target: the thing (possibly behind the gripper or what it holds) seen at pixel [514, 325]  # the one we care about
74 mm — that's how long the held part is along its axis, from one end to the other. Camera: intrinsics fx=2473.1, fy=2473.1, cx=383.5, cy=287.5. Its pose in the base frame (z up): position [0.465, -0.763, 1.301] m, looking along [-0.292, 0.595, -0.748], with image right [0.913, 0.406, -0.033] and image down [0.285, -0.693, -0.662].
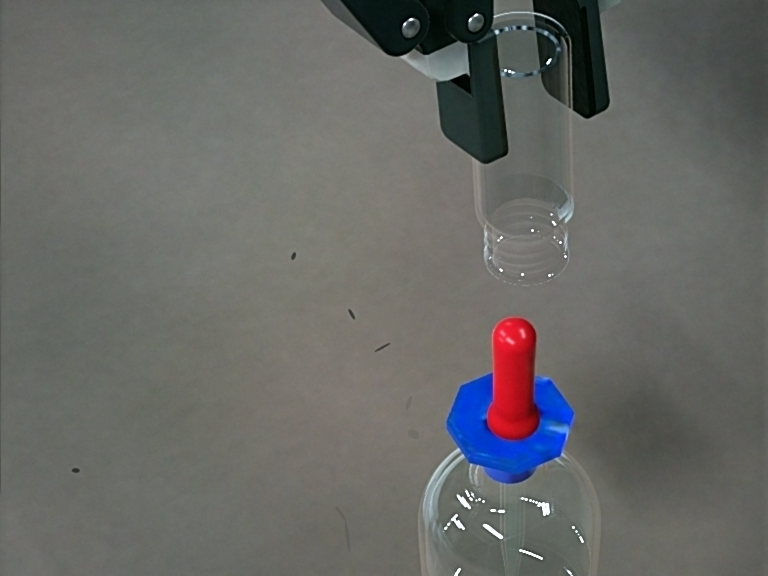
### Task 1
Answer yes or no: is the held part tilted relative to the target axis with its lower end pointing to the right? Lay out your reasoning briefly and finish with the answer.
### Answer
Lower end at (526, 258)
50 mm back along its center line: (521, 114)
If it were straight, that would be at (528, 128)
The difference has a component of 7.8 px to the left
At about 3.87 px/mm, that's 7.8 / 3.87 = 2.0 mm
Its upper end leans asin(2.0 / 50) = 2° that way, so its lower end points to the right
=> Yes

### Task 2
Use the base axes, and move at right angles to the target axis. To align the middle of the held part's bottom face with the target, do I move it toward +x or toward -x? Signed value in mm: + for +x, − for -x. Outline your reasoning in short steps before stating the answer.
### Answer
Move to the right ≈ -3.1 mm, along [0.93, 0.36, 0.00]
Move away from the viewer ≈ 5.4 mm, along [-0.36, 0.93, 0.00]
x: -3.1 × 0.93 + 5.4 × -0.36 = -4.8 mm
=> -4.8

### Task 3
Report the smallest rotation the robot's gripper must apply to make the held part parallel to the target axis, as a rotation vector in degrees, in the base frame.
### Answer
[5, 4, 0]

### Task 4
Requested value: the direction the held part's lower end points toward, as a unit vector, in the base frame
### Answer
[0.08, -0.09, -0.99]

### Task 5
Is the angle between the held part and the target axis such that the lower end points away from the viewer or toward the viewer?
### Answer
Toward

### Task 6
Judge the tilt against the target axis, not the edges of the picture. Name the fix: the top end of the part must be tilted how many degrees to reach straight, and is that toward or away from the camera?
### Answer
6 degrees toward the camera

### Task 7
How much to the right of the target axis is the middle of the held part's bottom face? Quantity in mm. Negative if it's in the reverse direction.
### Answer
3.1

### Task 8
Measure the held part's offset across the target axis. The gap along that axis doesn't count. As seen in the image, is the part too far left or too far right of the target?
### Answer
Too far right

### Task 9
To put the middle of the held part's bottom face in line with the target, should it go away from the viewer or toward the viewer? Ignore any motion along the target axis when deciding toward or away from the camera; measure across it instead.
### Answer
Away

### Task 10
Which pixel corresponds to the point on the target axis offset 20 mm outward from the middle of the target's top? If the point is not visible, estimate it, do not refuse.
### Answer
(515, 279)

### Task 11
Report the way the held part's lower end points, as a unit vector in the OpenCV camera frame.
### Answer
[0.07, 0.74, 0.67]

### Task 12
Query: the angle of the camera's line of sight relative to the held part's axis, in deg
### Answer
49

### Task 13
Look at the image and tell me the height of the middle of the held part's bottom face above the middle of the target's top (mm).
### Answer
34.4

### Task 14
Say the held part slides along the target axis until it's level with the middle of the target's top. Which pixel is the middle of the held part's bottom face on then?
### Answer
(525, 340)
